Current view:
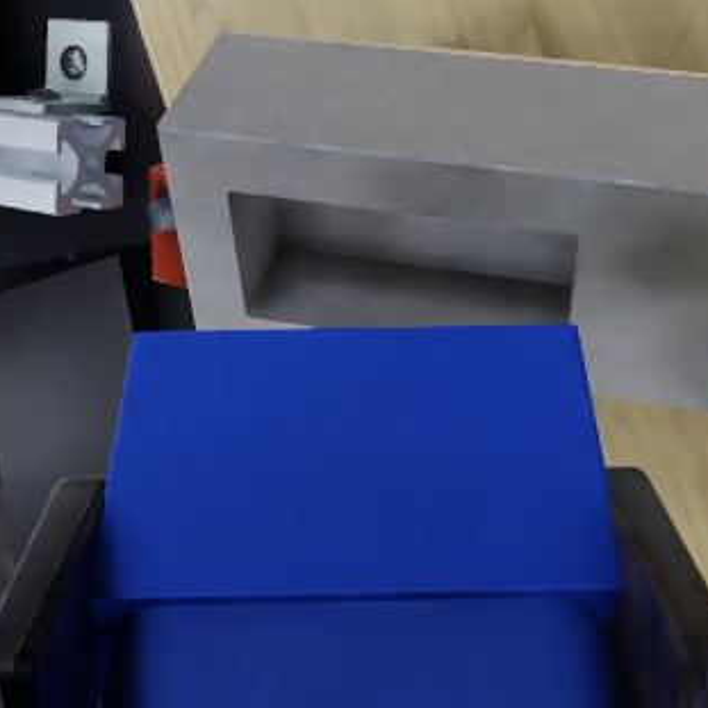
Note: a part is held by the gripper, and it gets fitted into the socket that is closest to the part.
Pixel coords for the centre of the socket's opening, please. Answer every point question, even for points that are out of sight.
[398, 279]

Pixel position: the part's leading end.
[357, 389]

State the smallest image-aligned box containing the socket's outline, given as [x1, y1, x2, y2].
[226, 190, 579, 364]

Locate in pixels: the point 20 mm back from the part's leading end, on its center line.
[358, 512]

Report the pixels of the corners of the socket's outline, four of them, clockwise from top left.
[226, 190], [579, 235], [564, 364], [245, 316]

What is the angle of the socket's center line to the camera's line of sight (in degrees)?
46

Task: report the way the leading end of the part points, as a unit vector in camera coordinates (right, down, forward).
[-0.02, -0.69, 0.72]

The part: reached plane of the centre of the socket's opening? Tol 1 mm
No

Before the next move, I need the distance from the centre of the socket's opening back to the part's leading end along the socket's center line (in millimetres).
41.0

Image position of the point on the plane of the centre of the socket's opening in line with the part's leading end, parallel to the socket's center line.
[411, 216]

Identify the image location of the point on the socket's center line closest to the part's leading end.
[346, 453]

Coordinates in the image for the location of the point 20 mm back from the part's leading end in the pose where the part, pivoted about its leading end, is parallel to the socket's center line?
[323, 501]

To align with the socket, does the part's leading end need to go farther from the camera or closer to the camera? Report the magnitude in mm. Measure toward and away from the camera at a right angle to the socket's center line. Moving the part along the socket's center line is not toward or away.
16.5 mm farther

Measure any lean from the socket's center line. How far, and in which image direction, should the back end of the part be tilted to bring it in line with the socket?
15° to the left

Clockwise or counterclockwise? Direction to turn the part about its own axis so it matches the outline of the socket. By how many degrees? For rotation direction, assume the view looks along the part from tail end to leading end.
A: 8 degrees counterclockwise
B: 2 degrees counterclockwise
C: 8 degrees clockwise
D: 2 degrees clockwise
B

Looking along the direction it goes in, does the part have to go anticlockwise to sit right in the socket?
Yes

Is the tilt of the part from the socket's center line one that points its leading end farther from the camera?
No
